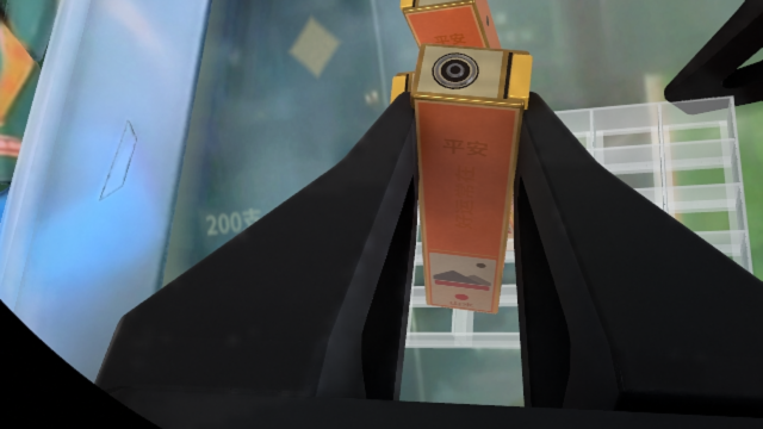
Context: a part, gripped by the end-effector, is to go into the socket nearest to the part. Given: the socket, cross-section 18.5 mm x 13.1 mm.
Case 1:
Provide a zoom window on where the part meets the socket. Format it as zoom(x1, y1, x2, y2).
zoom(310, 160, 570, 420)
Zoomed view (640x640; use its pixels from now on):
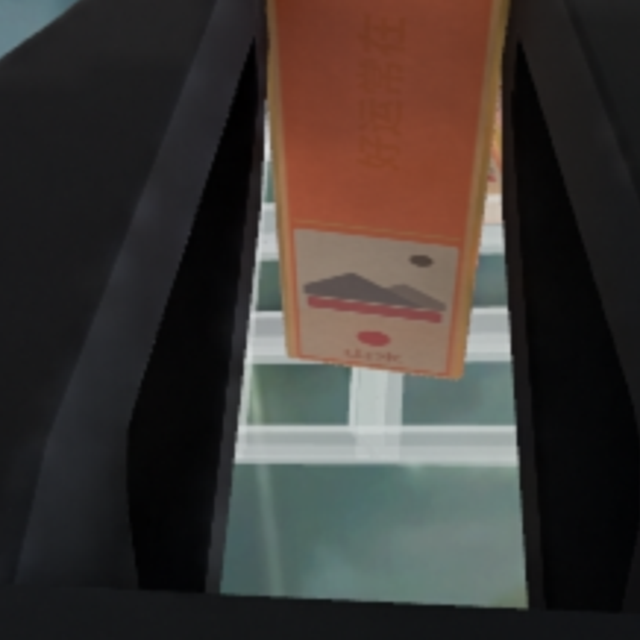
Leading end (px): (379, 319)
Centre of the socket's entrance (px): (437, 369)
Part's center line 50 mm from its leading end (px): (388, 50)
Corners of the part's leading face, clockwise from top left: (300, 259), (473, 279), (462, 383), (284, 360)
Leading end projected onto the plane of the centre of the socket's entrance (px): (435, 404)

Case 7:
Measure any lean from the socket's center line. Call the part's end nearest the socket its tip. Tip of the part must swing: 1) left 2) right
2

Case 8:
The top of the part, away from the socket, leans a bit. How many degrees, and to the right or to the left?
14° to the right

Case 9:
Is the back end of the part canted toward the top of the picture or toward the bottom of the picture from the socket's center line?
Up

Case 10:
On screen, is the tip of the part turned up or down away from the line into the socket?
down

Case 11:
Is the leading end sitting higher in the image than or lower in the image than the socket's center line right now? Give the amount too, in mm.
Lower, 4.1 mm

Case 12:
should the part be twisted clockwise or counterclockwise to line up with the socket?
counterclockwise
